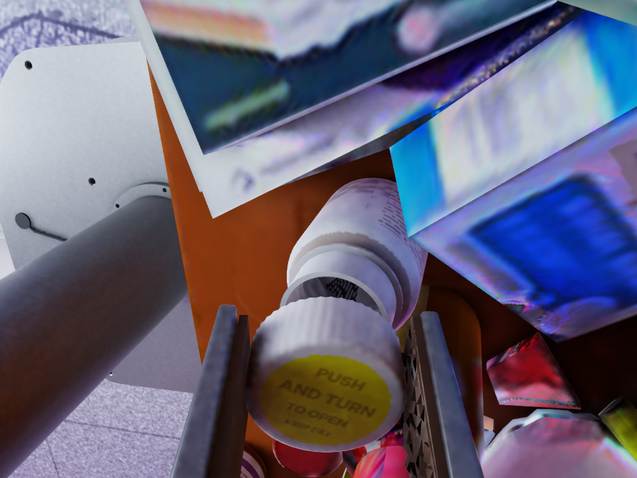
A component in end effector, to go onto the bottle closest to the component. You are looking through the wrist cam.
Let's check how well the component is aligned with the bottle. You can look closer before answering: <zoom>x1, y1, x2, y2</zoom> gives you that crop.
<zoom>200, 218, 460, 478</zoom>
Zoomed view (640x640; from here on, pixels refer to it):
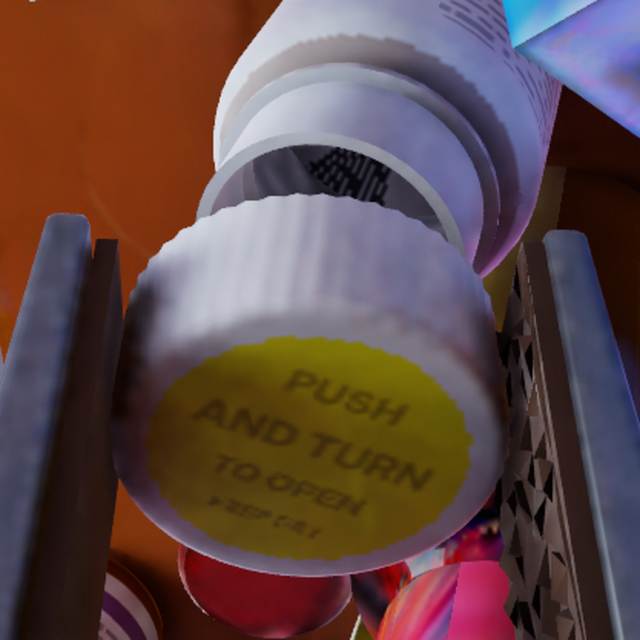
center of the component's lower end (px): (309, 339)
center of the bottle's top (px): (327, 256)
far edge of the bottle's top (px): (282, 357)
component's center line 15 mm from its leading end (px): (308, 455)
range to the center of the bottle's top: 15.3 cm
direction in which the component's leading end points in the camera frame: [0.02, -0.53, 0.85]
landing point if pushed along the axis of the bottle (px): (343, 262)
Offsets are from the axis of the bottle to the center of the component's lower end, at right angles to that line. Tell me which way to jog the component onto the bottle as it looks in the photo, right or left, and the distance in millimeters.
Left, 2 millimeters
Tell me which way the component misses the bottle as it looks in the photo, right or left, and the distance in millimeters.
Right, 2 millimeters
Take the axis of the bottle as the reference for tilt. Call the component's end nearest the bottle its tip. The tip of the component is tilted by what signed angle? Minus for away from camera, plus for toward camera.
+3.1°
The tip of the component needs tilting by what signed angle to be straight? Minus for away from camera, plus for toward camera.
-3.1°
